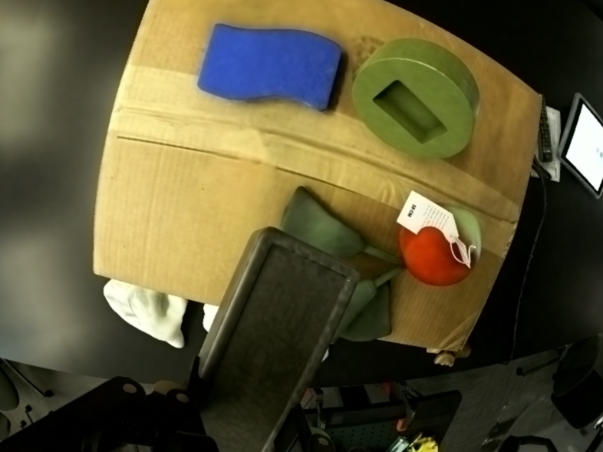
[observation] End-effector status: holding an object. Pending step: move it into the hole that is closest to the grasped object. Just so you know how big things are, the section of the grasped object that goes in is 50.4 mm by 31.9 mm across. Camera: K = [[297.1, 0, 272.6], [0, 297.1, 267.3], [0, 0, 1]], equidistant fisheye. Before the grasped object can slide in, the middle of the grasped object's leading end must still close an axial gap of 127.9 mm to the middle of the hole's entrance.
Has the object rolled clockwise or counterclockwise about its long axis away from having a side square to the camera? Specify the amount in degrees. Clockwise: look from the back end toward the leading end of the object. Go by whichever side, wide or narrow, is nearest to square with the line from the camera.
Clockwise, 17°
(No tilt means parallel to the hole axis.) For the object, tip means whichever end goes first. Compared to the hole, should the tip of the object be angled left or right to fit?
Right.
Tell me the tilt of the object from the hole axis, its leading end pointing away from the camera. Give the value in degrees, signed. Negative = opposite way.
-8
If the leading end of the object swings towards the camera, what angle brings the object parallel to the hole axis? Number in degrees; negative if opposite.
-8
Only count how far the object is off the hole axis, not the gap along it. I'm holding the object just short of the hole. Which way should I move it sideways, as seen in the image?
Right.
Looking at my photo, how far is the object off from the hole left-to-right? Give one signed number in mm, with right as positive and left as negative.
-14.8 mm
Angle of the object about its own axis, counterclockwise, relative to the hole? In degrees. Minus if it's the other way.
0
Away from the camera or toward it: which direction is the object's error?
Toward the camera.
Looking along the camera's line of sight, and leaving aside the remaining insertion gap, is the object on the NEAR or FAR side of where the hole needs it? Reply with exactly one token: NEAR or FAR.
NEAR
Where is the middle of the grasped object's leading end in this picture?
(307,247)
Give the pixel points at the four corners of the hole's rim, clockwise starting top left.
(371,100), (397,78), (450,130), (421,144)
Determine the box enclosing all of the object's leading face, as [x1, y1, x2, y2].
[257, 223, 363, 269]
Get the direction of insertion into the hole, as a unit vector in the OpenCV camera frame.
[0.52, -0.85, 0.13]
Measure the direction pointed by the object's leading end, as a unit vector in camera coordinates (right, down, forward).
[0.40, -0.92, 0.02]
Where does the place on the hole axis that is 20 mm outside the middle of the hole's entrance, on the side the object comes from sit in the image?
(402,131)
